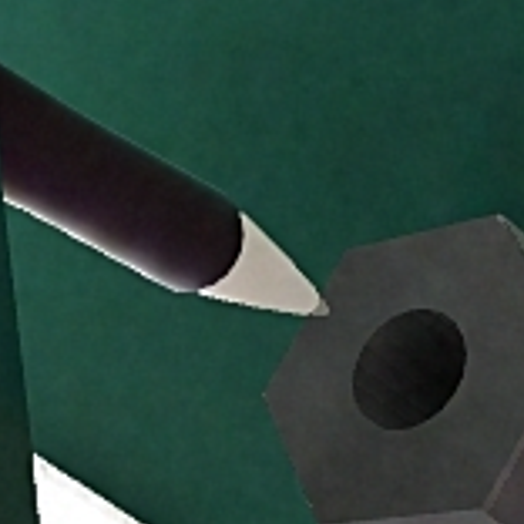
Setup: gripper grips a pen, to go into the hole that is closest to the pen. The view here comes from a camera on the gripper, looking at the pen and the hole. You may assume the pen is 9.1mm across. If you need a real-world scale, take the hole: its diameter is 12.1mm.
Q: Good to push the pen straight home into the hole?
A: Not yet. Swing the pen's rear end 4° toward the top of the picture and 13° to the far side, pivoting on its leading end. Then slide it straight in.
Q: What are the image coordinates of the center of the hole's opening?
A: (408, 368)
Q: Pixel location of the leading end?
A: (326, 311)
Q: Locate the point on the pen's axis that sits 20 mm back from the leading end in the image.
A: (201, 242)
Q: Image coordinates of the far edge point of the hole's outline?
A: (367, 339)
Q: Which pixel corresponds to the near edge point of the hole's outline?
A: (451, 399)
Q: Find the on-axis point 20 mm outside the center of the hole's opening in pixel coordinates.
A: (271, 269)
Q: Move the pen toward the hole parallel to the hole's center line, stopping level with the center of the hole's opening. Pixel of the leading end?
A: (408, 370)
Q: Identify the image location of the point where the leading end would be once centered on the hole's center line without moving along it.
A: (325, 309)
